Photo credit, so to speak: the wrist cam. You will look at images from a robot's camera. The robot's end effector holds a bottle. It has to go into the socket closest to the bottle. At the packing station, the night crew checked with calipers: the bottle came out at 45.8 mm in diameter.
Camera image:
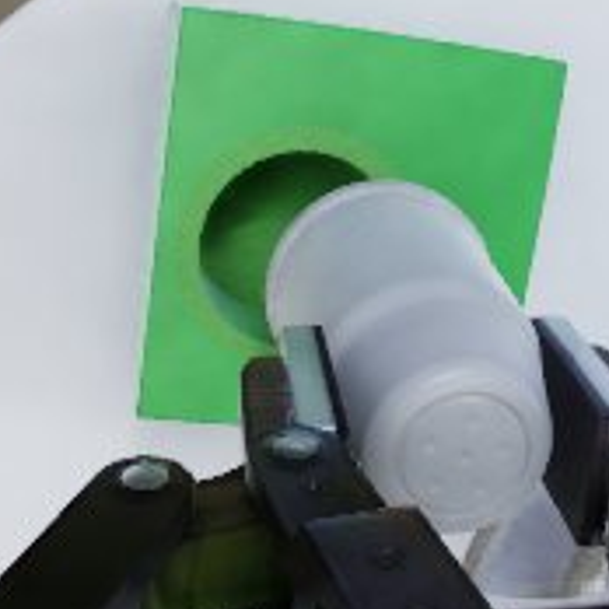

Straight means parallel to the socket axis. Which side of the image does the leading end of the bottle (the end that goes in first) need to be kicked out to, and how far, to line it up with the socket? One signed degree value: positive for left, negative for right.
5°
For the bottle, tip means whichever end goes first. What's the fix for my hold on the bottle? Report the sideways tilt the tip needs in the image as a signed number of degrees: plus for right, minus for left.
-5°
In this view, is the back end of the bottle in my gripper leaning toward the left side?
Yes
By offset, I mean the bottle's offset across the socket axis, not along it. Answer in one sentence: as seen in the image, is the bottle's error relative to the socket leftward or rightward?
Its error is rightward.
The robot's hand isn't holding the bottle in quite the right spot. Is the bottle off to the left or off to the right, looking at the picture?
It's off to the right.
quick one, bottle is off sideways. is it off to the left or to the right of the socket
to the right
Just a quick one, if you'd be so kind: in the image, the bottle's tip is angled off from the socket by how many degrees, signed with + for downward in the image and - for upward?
-2°
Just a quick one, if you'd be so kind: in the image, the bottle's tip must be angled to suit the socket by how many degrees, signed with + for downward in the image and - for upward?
+2°
